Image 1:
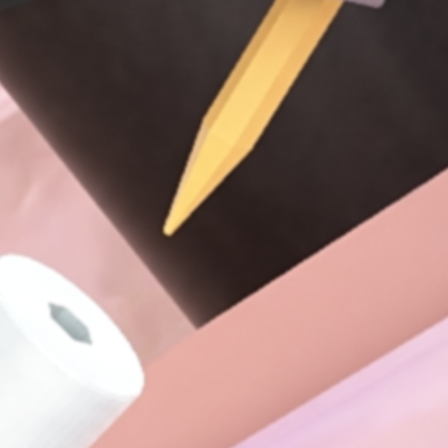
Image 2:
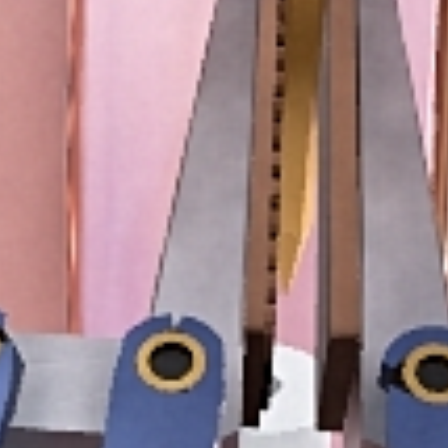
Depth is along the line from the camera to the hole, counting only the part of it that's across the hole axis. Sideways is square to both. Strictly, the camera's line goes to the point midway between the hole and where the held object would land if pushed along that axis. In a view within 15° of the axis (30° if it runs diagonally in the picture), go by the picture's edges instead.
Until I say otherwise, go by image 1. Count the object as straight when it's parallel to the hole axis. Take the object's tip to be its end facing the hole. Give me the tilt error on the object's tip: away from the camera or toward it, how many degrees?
Away from the camera, 5°

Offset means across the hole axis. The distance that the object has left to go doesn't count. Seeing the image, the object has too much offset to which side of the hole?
The right

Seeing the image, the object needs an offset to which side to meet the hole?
The left

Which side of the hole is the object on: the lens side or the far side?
the lens side

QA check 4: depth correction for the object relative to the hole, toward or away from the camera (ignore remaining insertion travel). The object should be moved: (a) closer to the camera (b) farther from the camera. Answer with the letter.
b

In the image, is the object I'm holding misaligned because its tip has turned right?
Yes
